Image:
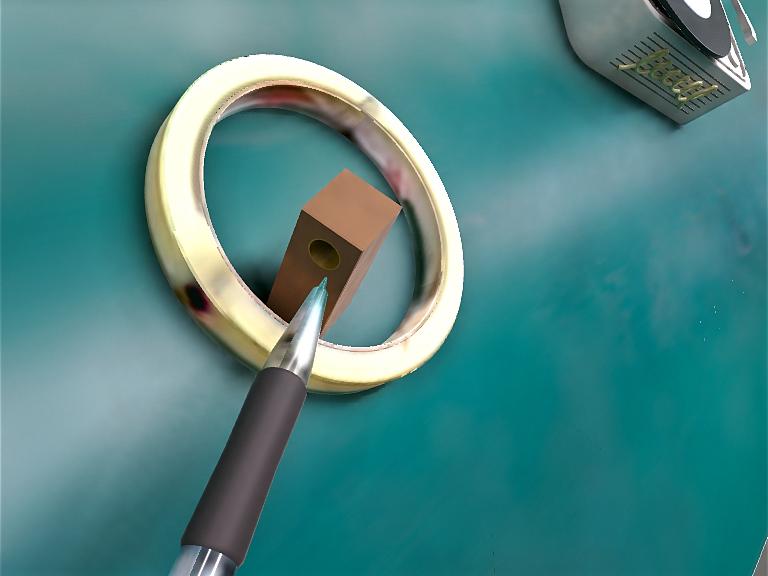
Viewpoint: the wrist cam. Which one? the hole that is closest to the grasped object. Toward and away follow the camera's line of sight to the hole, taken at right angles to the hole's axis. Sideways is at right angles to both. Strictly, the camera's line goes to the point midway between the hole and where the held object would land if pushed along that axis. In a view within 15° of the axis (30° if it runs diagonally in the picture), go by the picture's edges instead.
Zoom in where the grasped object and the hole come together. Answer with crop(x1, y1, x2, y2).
crop(240, 210, 440, 410)
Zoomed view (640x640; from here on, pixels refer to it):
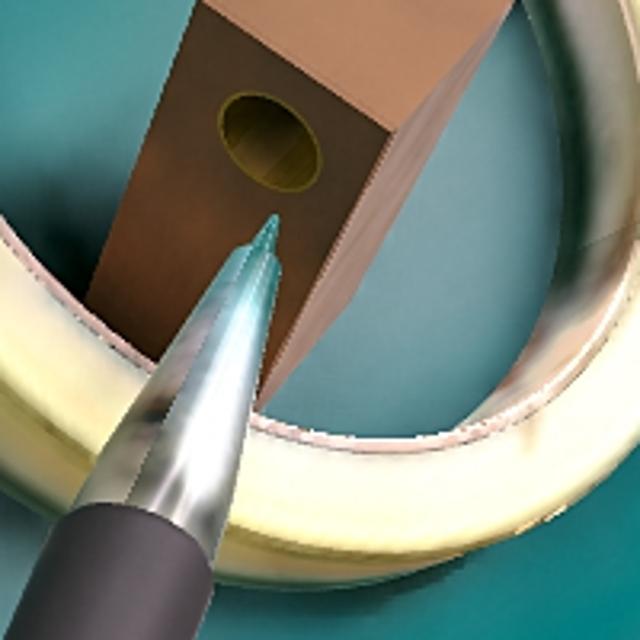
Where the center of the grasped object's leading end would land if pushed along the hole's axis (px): (333, 154)

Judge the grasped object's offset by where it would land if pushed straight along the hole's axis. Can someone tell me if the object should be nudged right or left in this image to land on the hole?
It should be nudged left.

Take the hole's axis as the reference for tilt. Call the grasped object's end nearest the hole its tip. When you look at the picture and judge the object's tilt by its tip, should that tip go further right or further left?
The tip should go further right.
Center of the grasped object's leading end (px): (274, 218)

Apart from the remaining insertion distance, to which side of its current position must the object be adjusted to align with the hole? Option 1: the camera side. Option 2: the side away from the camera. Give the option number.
2
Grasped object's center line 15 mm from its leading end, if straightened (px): (141, 364)
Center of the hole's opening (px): (269, 142)
